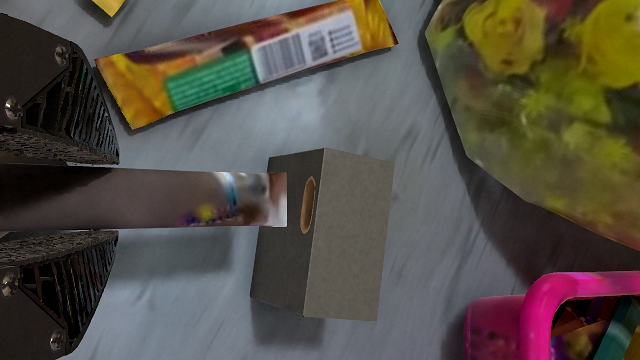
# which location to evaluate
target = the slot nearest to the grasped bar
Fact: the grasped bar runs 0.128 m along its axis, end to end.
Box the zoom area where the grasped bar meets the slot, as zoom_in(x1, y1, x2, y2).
zoom_in(80, 0, 380, 300)
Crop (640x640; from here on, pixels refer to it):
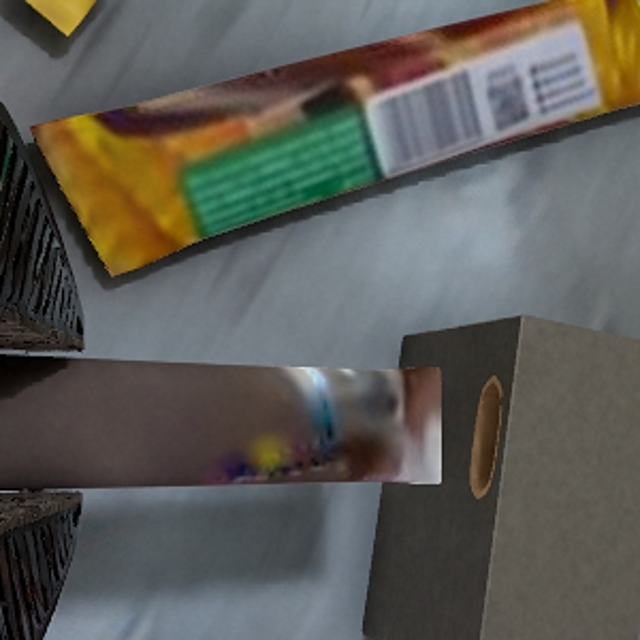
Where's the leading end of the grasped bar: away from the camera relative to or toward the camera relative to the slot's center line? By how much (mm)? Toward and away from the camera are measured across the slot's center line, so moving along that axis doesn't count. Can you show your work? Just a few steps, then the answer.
Leading end at (440, 425), slot at (486, 436)
Gap along the axis ≈ 17.6 mm
Pushed straight in, it lands at (520, 438)
Its miss has a component of 34.1 px toward the camera
Scale that way ≈ 2.33 px/mm
Offset = 34.1 / 2.33 = 14.6 mm
Answer: Toward, 14.6 mm
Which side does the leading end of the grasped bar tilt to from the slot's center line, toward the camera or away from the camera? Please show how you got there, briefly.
If it were straight, the grasped bar would be seen about 65° from end-on
It's seen about 55° from end-on
Its rear end leans 65 - 55 = 10° toward the camera, so its leading end points away from the camera
Answer: Away
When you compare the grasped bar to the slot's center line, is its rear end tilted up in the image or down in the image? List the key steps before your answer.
Leading end at (440, 425)
50 mm back along its center line: (195, 423)
If it were straight, that would be at (181, 381)
The difference has a component of 38.2 px down in the image
At about 5.92 px/mm, that's 38.2 / 5.92 = 6.5 mm
Its rear end leans asin(6.5 / 50) = 7° that way, so its leading end points up in the image
Answer: Down
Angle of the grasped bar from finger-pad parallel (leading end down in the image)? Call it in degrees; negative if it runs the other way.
0
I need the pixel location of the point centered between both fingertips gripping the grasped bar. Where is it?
(55, 421)
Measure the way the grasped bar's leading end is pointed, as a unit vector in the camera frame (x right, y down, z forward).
[0.78, 0.03, 0.62]
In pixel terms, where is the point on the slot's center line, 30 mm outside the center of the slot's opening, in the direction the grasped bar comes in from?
(352, 414)
